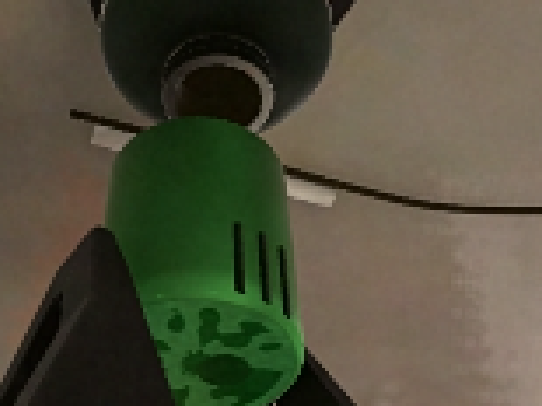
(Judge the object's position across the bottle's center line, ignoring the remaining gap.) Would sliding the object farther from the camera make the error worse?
Yes

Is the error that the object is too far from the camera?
Yes

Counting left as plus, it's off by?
4.5 mm

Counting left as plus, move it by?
-4.5 mm
